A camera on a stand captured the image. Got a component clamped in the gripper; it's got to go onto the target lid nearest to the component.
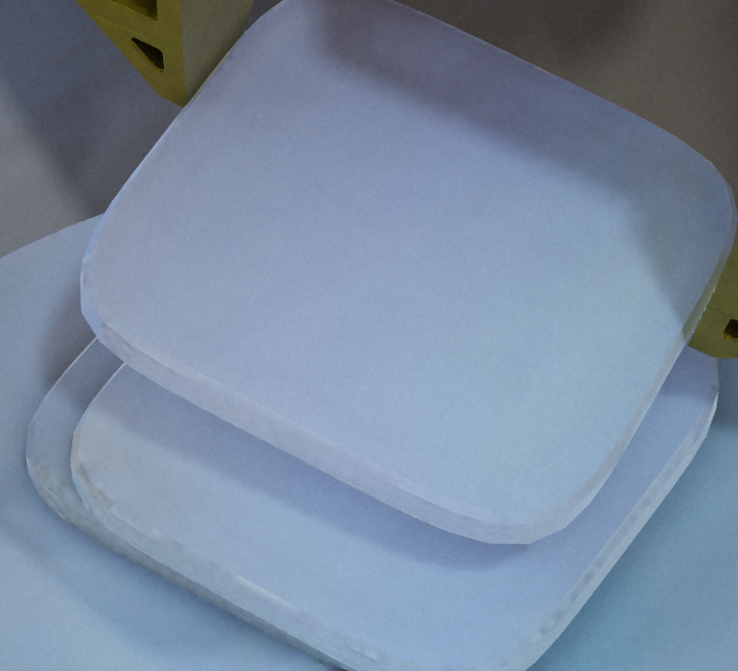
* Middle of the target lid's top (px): [397, 404]
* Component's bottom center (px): [413, 258]
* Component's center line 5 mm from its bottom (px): [419, 237]
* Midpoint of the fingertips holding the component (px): [450, 201]
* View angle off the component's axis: 39.5°
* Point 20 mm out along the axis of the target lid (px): [398, 315]
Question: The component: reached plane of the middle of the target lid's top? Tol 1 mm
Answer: No
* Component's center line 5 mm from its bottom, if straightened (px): [413, 234]
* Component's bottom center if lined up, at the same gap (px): [398, 292]
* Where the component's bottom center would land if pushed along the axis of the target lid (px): [411, 371]
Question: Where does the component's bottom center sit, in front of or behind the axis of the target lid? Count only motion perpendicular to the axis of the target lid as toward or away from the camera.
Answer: Behind
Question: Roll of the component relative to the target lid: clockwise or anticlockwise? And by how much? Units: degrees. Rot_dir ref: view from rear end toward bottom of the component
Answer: Anticlockwise, 7.0°
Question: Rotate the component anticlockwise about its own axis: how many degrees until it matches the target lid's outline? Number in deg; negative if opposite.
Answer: -7.0
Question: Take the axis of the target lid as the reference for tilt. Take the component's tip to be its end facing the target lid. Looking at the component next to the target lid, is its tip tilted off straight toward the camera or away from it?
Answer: Its tip is tilted off away from the camera.
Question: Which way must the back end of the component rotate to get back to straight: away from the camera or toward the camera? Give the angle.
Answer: Away from the camera, 4.6°
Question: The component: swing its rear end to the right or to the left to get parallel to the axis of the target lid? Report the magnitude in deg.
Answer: Left, 9.2°
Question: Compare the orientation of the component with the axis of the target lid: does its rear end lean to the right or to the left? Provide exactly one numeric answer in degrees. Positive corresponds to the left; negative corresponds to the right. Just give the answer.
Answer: -9.2
